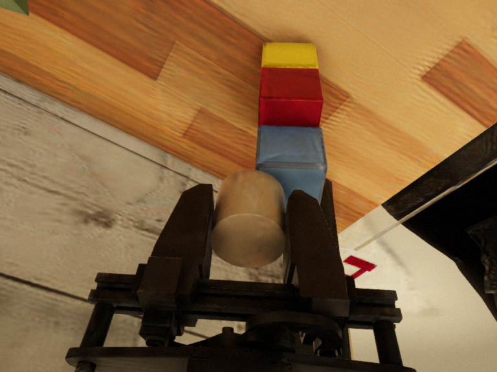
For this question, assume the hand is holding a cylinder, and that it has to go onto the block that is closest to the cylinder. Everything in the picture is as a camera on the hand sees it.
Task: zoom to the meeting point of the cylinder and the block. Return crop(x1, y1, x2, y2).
crop(120, 30, 380, 290)
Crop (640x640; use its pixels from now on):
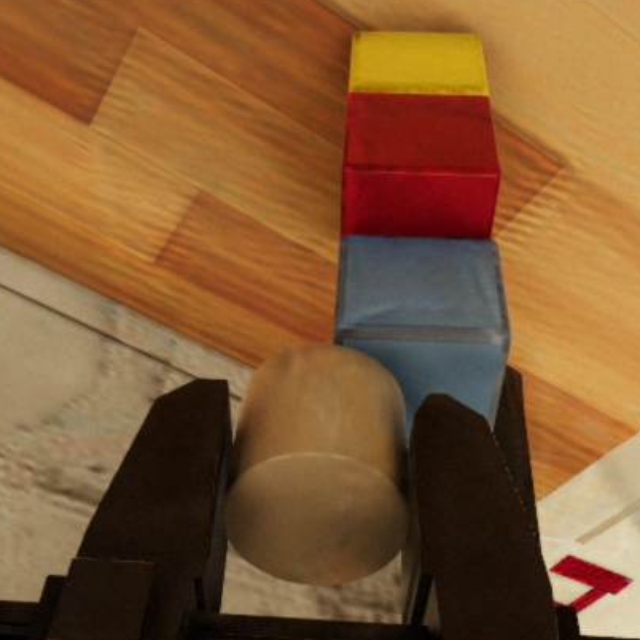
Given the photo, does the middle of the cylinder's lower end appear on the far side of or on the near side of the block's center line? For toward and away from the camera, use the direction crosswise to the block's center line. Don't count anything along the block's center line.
far side
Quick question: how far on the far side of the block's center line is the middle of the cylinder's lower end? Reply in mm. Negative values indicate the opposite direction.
2
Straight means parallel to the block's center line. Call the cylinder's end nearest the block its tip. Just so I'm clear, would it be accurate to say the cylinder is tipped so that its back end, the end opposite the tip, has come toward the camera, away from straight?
Yes
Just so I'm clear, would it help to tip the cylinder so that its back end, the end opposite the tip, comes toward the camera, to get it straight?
No
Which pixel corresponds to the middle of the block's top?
(416, 394)
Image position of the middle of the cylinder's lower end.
(323, 409)
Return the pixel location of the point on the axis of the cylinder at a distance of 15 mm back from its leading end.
(319, 465)
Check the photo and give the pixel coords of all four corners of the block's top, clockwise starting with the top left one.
(333, 330), (513, 336), (490, 451), (331, 444)
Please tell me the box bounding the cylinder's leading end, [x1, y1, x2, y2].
[242, 341, 405, 469]
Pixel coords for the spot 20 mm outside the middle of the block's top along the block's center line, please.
(419, 481)
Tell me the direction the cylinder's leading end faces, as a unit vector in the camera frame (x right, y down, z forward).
[0.05, -0.60, 0.80]
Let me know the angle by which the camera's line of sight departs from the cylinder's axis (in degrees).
39
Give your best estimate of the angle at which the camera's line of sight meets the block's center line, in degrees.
45
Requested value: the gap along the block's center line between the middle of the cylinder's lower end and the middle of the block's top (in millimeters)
2
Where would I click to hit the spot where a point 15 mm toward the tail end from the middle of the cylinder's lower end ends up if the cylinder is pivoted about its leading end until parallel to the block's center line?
(318, 473)
